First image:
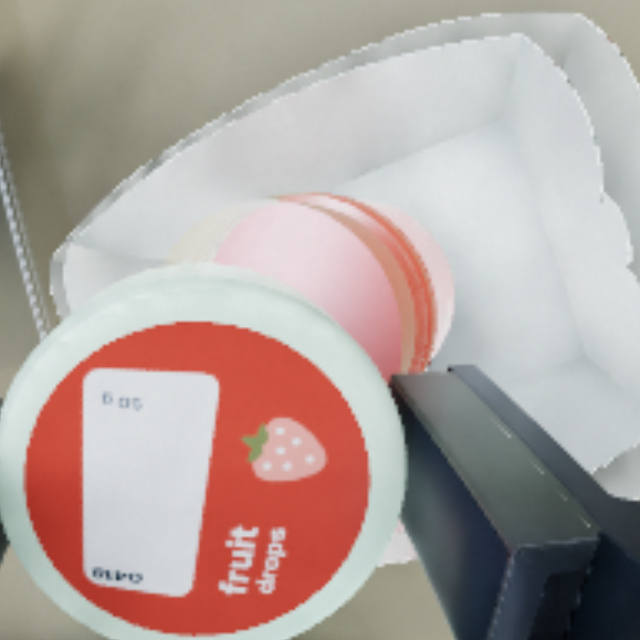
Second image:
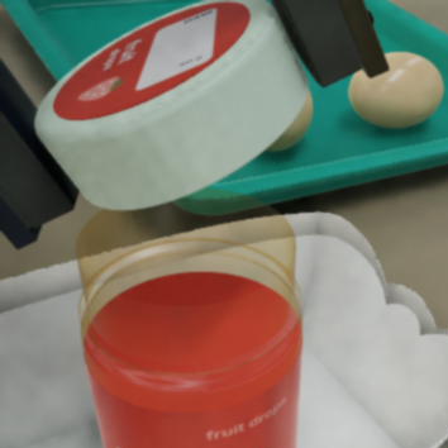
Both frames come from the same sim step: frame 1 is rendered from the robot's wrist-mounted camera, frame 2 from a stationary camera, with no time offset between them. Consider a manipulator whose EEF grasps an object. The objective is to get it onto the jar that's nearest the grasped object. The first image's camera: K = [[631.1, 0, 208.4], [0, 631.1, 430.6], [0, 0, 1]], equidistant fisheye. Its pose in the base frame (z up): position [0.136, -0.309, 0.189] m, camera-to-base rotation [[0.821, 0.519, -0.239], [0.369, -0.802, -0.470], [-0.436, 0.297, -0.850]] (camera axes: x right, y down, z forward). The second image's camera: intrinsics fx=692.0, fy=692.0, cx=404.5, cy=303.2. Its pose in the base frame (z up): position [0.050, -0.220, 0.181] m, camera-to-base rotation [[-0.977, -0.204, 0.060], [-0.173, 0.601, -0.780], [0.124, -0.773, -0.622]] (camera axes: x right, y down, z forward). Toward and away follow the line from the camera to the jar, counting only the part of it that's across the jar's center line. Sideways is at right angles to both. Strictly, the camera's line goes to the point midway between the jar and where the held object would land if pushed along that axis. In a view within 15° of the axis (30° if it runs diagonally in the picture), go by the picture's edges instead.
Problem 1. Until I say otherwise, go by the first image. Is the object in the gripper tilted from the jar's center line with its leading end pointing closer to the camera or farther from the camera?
Farther

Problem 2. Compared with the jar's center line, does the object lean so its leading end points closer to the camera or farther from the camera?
Farther

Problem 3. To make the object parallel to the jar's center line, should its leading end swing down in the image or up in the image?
Down

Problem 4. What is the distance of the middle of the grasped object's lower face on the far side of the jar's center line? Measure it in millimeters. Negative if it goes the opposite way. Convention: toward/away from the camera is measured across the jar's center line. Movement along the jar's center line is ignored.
9.9

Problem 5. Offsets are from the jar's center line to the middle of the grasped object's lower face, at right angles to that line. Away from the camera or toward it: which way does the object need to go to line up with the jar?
toward

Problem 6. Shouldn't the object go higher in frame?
Yes

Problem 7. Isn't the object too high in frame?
No
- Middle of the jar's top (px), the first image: (265, 338)
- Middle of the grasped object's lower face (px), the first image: (199, 446)
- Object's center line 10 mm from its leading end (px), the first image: (199, 473)
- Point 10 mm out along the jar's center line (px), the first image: (243, 348)
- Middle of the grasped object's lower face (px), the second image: (195, 130)
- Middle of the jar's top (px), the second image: (190, 239)
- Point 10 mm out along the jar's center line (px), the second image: (186, 200)
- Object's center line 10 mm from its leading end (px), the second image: (171, 90)
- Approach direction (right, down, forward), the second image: [-0.12, 0.77, 0.62]
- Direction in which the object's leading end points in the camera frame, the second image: [0.32, 0.68, 0.67]
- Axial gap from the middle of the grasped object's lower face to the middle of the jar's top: 20.0 mm
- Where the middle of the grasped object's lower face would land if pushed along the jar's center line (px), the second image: (200, 207)
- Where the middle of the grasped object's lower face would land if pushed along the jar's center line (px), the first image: (249, 411)

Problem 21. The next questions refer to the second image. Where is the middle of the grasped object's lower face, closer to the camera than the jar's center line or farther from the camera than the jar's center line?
Farther

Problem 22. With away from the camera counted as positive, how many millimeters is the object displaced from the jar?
13.4 mm
